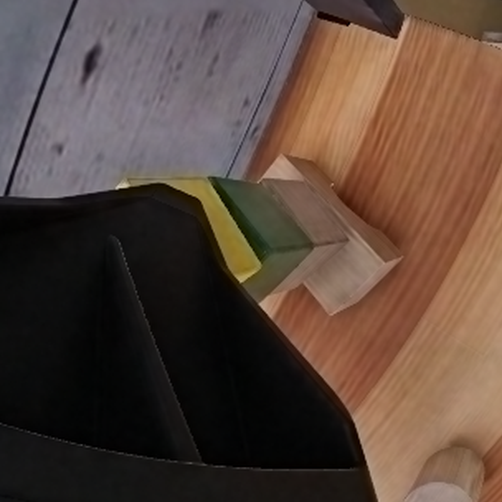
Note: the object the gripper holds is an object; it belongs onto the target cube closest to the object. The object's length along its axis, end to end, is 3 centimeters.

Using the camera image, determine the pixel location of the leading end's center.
x=200, y=249
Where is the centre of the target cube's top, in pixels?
x=206, y=246
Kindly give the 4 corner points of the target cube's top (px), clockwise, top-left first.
x=207, y=172, x=271, y=252, x=205, y=318, x=153, y=240
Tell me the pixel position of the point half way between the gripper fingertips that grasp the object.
x=143, y=237
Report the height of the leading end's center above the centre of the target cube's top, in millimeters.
2.9 mm
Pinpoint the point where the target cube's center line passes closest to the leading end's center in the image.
x=200, y=246
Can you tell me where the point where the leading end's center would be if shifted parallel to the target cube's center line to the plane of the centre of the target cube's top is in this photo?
x=206, y=248
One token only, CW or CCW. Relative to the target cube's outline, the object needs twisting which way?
CCW
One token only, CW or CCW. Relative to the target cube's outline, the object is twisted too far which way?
CW
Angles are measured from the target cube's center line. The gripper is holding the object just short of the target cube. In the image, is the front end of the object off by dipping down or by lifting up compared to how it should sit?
up
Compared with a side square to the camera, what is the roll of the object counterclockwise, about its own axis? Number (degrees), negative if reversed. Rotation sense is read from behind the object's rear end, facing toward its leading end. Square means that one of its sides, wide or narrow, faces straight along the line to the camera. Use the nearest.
23.3
